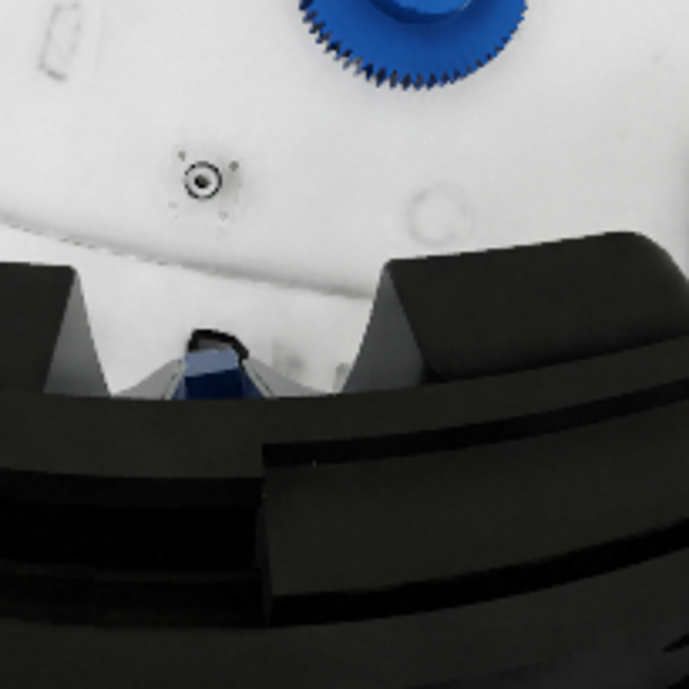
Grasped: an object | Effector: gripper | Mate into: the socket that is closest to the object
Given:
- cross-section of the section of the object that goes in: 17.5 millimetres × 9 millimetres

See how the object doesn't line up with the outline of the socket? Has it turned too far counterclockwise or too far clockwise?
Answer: counterclockwise
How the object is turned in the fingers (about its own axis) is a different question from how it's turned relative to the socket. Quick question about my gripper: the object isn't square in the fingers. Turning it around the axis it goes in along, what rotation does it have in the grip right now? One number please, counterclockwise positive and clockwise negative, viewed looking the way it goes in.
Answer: 10°
